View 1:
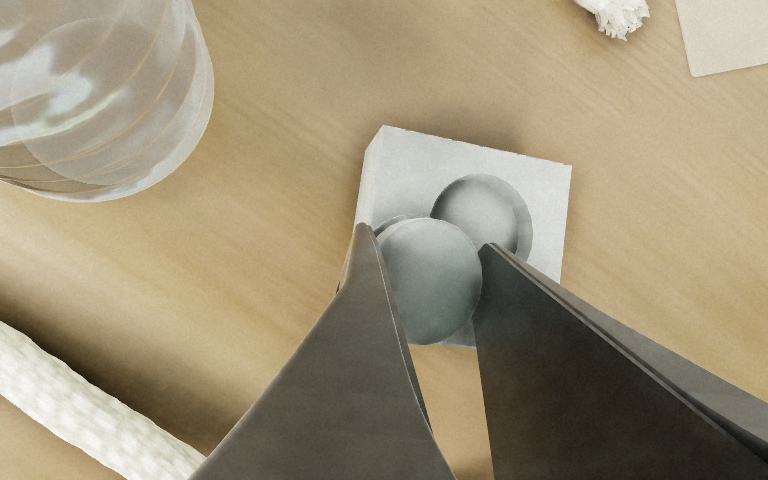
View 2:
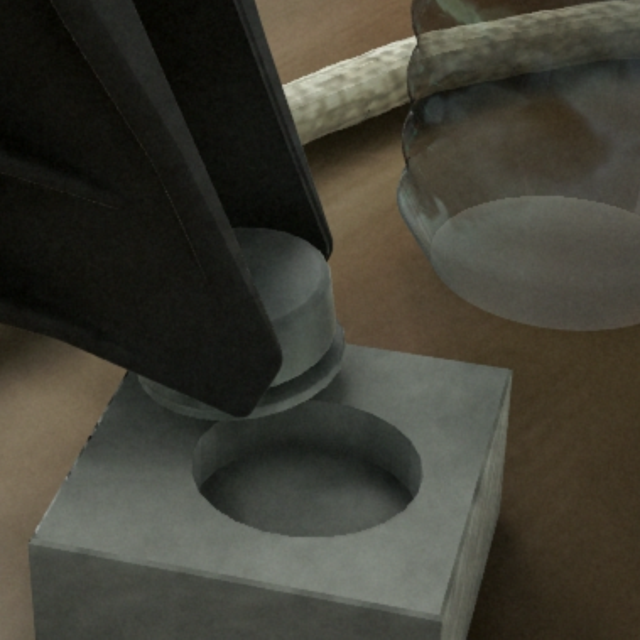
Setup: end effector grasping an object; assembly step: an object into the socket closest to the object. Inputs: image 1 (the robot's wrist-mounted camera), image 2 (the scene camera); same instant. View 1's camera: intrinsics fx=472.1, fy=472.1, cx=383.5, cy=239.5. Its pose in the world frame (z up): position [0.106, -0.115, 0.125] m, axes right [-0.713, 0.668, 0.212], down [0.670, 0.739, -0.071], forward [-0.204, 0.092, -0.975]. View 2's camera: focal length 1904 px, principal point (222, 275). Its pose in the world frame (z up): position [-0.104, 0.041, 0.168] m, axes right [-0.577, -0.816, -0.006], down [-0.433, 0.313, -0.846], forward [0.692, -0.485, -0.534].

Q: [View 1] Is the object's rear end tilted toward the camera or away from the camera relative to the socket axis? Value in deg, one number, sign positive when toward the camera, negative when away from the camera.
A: -3
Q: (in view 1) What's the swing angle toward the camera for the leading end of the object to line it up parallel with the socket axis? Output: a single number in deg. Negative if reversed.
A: -3
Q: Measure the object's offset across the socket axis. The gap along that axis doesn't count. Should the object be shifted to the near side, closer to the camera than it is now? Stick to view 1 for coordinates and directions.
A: No
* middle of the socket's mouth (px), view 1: (481, 231)
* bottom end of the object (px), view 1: (409, 275)
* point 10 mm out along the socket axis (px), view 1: (498, 228)
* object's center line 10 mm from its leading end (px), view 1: (423, 281)
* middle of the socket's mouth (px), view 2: (306, 465)
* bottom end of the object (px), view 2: (241, 357)
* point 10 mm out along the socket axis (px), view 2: (307, 406)
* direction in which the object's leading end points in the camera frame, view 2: [0.14, 0.81, 0.56]
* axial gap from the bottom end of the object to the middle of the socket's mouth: 0.0026 m
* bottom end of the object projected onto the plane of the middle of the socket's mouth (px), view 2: (241, 371)
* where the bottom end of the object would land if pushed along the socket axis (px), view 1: (406, 275)
